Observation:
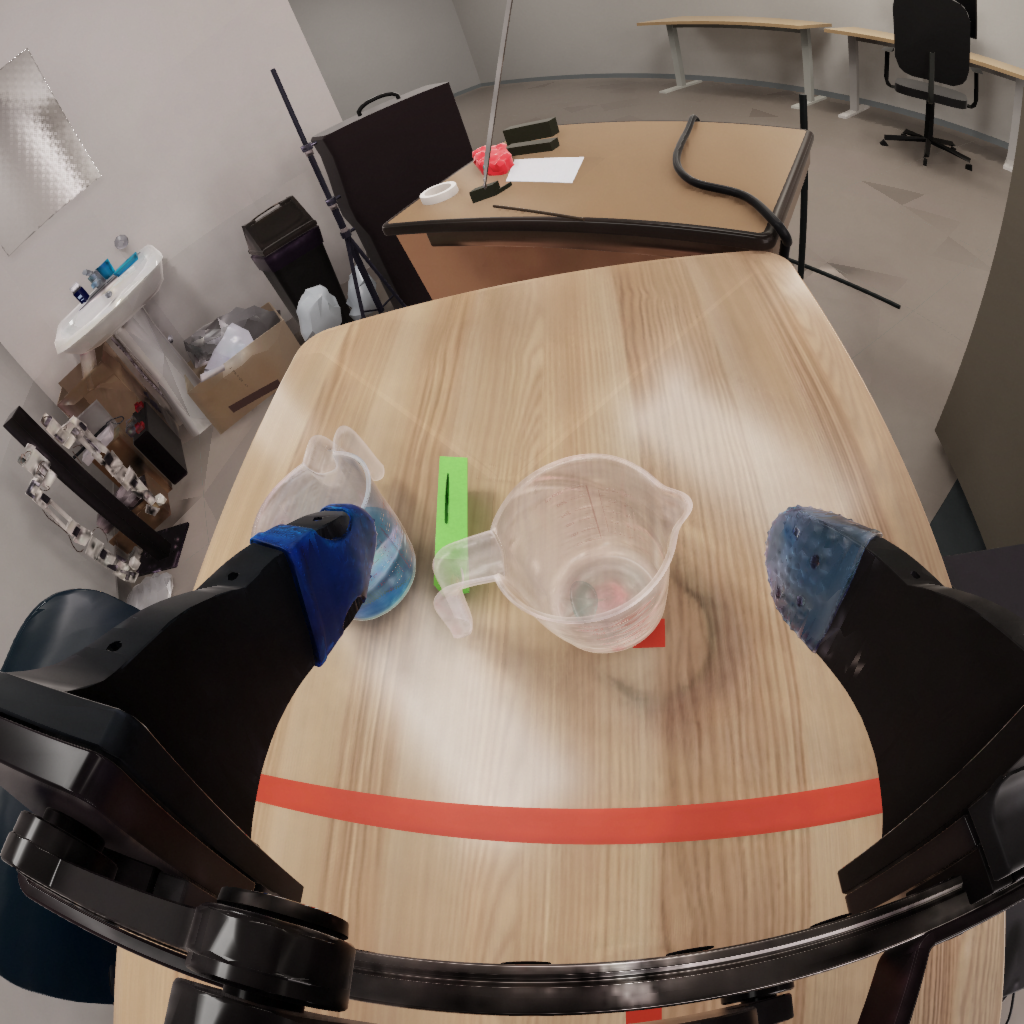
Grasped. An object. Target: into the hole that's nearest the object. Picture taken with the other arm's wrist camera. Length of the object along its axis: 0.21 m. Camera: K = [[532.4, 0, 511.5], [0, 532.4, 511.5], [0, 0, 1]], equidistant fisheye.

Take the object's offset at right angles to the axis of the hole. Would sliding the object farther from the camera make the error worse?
No
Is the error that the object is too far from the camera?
No
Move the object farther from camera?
Yes
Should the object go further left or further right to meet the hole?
left
